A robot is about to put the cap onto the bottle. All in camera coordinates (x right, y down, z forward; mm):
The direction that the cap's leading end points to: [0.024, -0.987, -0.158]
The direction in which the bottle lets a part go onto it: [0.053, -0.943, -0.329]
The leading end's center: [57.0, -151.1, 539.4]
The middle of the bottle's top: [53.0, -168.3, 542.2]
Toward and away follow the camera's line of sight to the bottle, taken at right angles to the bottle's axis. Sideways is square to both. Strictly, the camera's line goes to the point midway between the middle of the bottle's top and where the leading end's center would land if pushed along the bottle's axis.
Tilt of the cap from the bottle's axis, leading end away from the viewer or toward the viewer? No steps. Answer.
Away
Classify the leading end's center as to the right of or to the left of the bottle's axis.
Right
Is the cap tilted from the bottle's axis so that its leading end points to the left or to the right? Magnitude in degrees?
Left, 3°
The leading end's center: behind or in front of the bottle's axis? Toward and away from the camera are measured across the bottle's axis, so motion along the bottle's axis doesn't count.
In front
